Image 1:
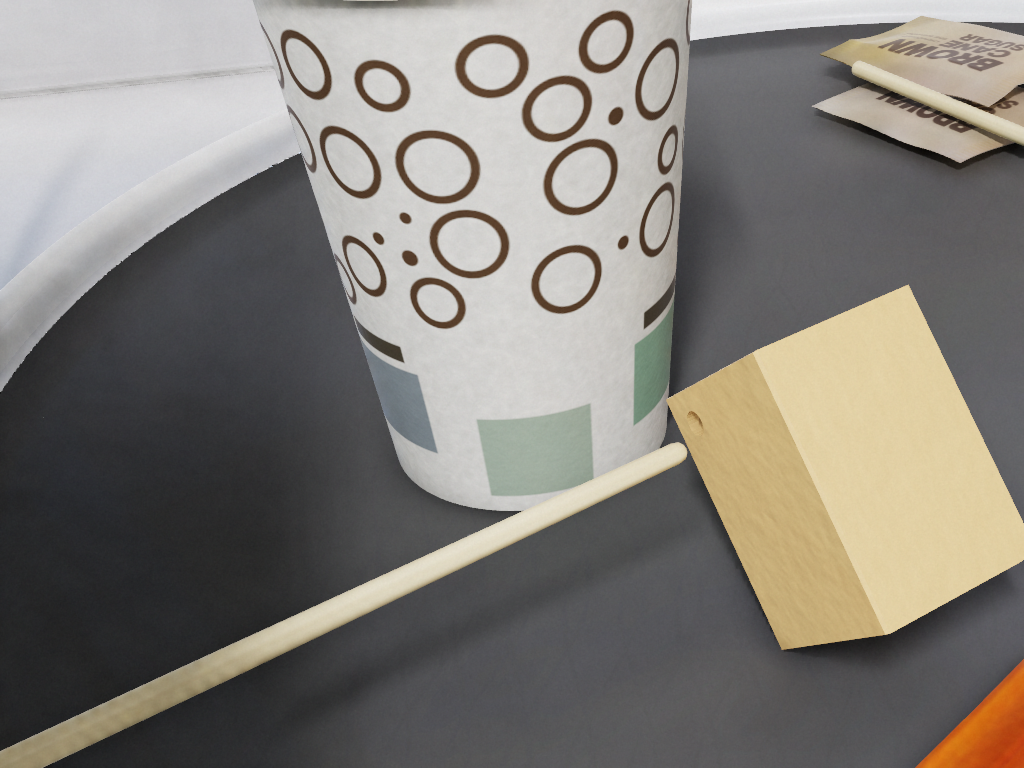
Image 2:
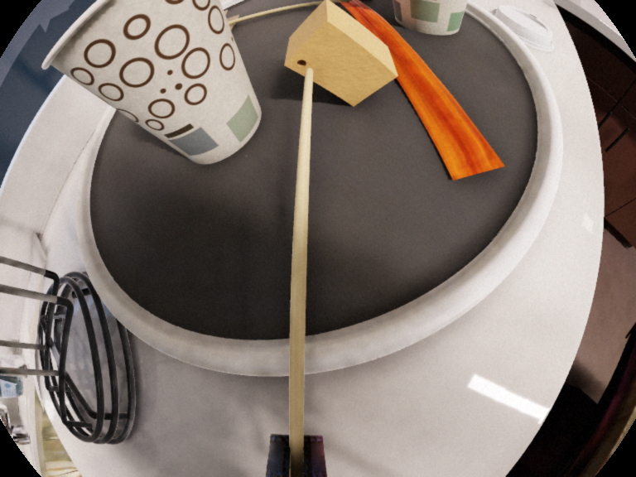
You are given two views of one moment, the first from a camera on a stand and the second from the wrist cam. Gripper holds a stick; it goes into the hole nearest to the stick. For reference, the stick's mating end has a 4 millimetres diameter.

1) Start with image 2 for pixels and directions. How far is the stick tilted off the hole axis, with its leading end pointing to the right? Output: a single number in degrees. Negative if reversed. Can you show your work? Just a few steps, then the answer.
Leading end at [309, 69]
50 mm back along its center line: [304, 150]
If it were straight, that would be at [305, 147]
The difference has a component of 1.3 px to the left
At about 2.72 px/mm, that's 1.3 / 2.72 = 0.5 mm
Its tail end leans asin(0.5 / 50) = 1° that way, so its leading end points to the right
Answer: 1
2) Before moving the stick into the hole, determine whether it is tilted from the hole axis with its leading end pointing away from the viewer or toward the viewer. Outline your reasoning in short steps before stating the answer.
Leading end at [309, 69]
50 mm back along its center line: [304, 150]
If it were straight, that would be at [305, 147]
The difference has a component of 2.7 px away from the viewer
At about 1.59 px/mm, that's 2.7 / 1.59 = 1.7 mm
Its tail end leans asin(1.7 / 50) = 2° that way, so its leading end points toward the viewer
Answer: Toward
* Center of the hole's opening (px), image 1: [695, 423]
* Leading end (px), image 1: [683, 449]
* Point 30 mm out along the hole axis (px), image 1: [549, 489]
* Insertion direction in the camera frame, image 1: [0.85, -0.35, 0.39]
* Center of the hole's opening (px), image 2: [301, 63]
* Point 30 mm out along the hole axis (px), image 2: [298, 101]
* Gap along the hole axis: 5.4 mm
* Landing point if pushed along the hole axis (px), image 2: [309, 63]
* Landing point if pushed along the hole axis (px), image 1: [709, 438]
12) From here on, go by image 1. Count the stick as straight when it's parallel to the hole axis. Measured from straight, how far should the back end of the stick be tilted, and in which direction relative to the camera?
2°, toward the camera
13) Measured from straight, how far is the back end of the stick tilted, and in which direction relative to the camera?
2°, away from the camera
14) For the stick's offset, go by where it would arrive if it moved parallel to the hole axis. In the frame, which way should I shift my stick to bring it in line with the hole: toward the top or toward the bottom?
top
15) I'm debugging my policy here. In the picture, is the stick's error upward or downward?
Downward
